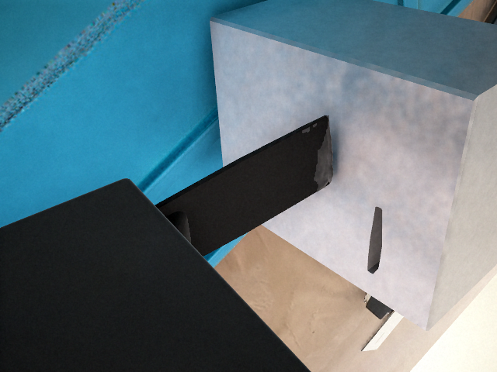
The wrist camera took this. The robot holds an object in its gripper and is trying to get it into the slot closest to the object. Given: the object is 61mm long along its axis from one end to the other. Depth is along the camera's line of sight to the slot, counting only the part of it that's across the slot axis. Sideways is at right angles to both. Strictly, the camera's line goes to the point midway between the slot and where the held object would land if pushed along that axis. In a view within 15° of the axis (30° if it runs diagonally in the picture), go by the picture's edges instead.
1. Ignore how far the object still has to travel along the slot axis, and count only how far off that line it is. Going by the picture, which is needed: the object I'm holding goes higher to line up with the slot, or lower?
lower
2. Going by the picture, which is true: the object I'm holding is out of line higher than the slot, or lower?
higher
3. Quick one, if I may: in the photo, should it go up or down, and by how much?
Down, 18.1 mm
